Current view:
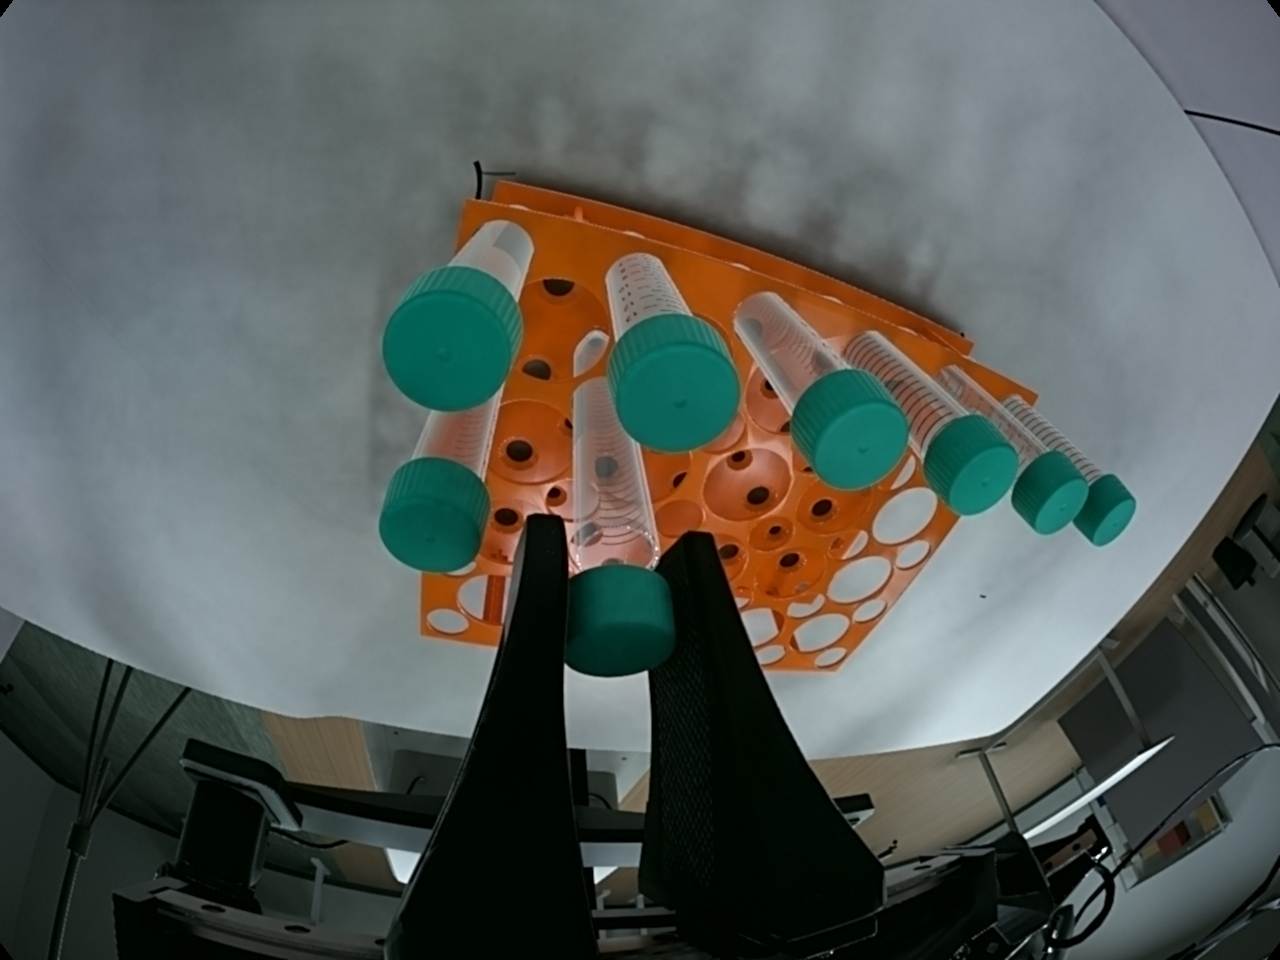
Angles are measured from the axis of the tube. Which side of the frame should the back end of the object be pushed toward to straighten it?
Left
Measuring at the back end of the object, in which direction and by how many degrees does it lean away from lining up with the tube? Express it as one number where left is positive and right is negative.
-1.6°
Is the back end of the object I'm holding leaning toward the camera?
No.
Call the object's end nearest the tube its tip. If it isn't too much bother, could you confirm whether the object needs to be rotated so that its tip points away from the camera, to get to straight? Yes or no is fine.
Yes
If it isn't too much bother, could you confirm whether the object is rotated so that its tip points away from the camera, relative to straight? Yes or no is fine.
No
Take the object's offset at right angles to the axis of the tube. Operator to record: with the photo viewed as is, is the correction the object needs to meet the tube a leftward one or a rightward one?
Rightward
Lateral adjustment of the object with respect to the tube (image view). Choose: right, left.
Right
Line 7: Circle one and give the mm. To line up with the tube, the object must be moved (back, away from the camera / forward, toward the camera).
Forward, toward the camera, 1.7 mm
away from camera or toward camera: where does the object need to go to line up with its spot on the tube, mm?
toward camera, 1.7 mm
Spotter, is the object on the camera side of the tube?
No
